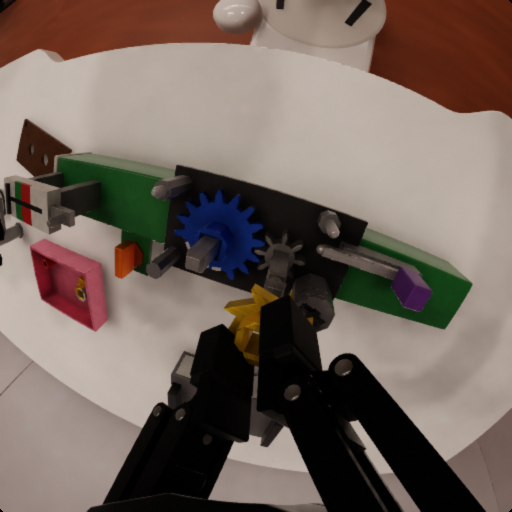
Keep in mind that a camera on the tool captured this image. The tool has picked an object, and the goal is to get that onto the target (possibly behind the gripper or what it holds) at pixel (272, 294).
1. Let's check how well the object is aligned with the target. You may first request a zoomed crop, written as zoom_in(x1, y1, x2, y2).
zoom_in(200, 240, 350, 390)
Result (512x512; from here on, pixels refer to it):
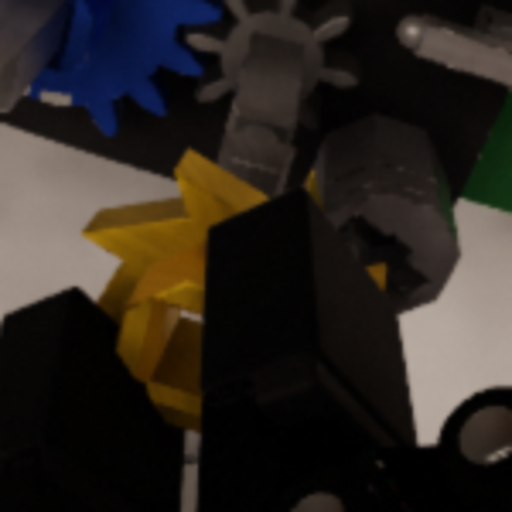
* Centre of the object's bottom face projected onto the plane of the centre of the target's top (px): (244, 231)
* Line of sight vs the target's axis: 32°
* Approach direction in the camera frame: [0.16, -0.38, 0.91]
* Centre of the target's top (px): (248, 187)
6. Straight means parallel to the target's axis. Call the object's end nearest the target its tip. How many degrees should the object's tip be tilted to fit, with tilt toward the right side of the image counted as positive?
-5°
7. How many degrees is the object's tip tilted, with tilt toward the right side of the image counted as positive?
5°
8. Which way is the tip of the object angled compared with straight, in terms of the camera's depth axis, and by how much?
Away from the camera, 7°
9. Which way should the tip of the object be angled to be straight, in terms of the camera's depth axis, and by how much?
Toward the camera, 7°
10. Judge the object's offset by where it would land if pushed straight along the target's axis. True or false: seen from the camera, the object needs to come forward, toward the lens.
True
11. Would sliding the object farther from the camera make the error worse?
Yes
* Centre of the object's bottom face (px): (233, 288)
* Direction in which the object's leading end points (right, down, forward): [0.23, -0.25, 0.94]
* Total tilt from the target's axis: 9°
